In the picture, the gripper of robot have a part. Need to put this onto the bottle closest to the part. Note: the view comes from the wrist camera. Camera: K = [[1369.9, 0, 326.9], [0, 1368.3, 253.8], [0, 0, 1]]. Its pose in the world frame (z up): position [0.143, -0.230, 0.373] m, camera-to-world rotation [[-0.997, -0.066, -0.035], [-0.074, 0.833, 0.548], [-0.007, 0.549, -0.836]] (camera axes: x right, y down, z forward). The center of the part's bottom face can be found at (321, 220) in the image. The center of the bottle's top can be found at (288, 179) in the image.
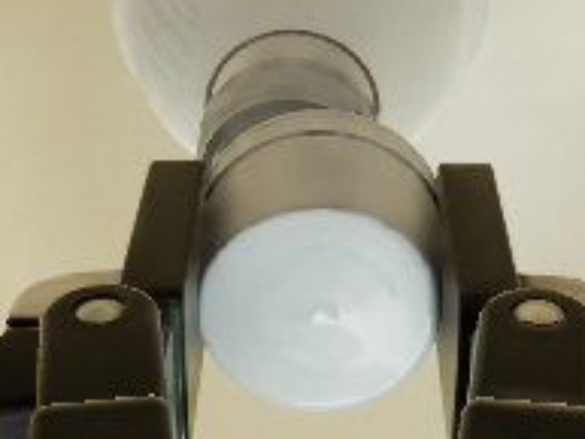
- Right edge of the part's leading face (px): (444, 225)
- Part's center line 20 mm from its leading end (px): (319, 301)
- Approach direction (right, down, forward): [0.01, -0.55, 0.84]
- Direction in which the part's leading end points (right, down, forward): [0.01, -0.51, 0.86]
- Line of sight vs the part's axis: 29 degrees
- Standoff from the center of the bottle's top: 12 mm
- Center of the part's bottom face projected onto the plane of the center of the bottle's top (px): (322, 175)
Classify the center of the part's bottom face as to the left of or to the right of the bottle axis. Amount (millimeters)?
Right, 5 mm
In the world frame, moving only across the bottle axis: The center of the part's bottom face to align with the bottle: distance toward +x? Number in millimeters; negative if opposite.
5
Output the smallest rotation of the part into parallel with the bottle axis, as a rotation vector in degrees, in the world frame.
[-3, 0, 0]
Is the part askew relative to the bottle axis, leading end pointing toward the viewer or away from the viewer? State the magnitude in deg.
Away, 3 degrees
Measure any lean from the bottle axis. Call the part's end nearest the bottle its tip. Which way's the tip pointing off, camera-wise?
Away from the camera.
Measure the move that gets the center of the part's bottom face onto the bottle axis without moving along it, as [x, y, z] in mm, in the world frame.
[4.7, 0.9, 0.0]
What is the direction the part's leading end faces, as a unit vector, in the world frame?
[0.00, 0.05, -1.00]
